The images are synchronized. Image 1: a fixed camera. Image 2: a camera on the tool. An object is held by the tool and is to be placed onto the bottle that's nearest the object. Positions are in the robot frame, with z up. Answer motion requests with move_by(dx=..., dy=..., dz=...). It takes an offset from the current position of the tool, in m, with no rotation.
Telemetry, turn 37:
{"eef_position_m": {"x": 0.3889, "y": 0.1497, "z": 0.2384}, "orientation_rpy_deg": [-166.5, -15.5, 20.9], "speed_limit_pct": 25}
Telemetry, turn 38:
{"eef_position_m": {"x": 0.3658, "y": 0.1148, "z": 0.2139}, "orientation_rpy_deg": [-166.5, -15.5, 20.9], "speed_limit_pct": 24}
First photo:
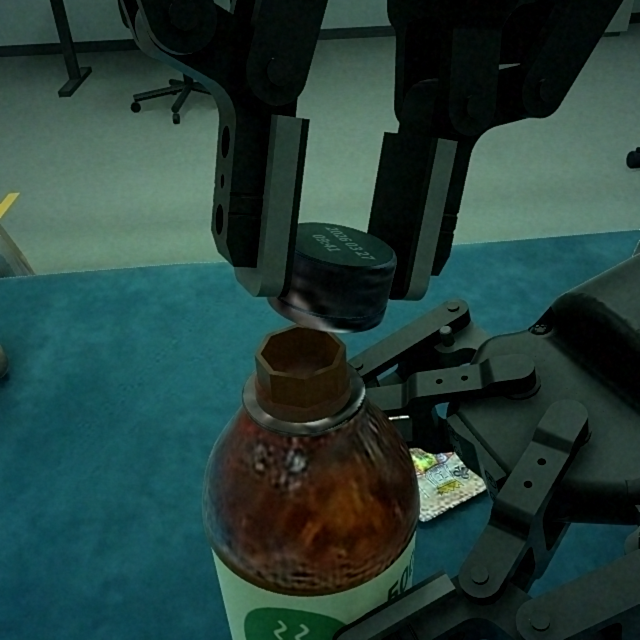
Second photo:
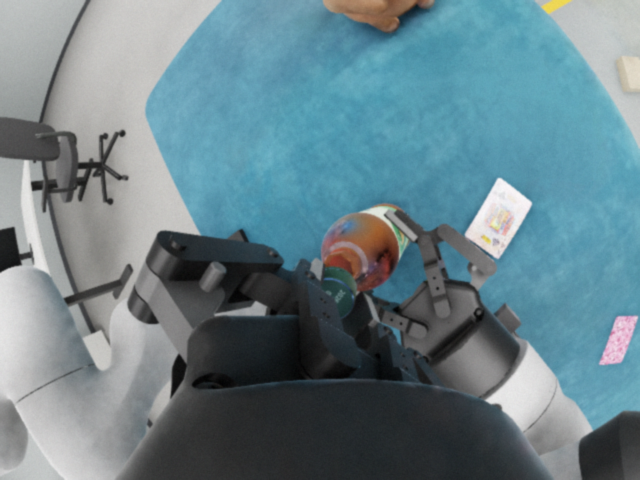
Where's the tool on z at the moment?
0.2139
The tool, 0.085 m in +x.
move_by(dx=0.0850, dy=0.0000, dz=0.0000)
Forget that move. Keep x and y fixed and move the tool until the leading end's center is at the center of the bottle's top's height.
move_by(dx=0.0000, dy=0.0000, dz=-0.0149)
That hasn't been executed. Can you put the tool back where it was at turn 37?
move_by(dx=0.0231, dy=0.0349, dz=0.0245)
